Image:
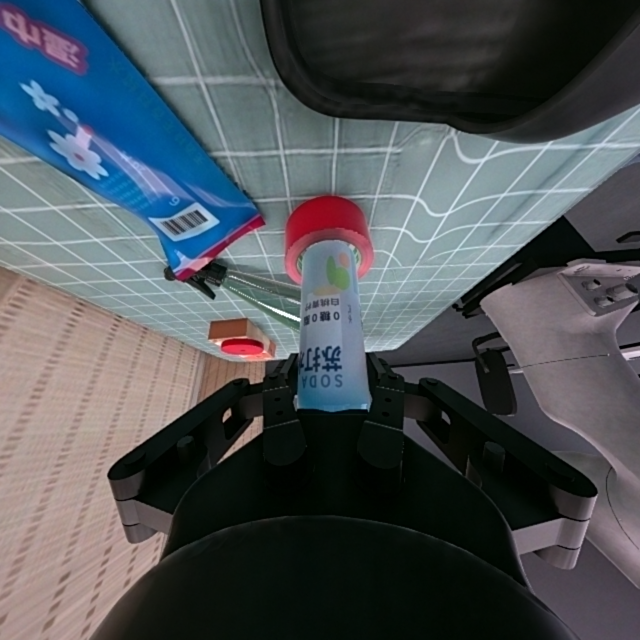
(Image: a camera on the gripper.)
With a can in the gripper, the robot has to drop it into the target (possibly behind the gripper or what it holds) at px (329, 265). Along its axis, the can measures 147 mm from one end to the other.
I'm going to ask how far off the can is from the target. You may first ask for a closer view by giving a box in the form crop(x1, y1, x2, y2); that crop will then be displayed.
crop(160, 140, 520, 500)
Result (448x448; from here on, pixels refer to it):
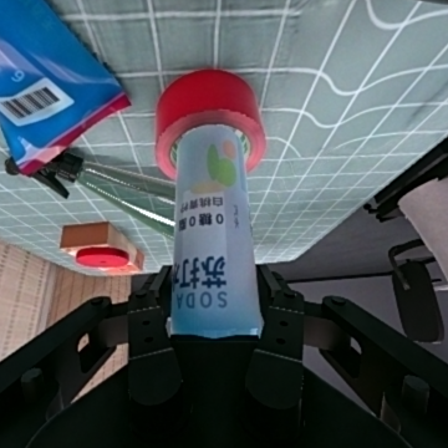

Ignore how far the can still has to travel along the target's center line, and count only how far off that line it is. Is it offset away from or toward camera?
Toward

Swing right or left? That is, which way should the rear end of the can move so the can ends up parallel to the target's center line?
right

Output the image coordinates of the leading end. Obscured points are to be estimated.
[209, 144]

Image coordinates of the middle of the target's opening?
[210, 156]

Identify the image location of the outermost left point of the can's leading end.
[182, 147]

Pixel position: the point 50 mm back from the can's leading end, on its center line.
[211, 200]

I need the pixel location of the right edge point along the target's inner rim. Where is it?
[250, 150]

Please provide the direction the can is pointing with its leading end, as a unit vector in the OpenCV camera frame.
[-0.01, -0.92, 0.38]

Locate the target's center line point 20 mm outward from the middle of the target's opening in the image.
[212, 174]

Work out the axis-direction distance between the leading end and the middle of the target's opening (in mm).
12 mm

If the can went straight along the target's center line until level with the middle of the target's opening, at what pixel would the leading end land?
[208, 133]
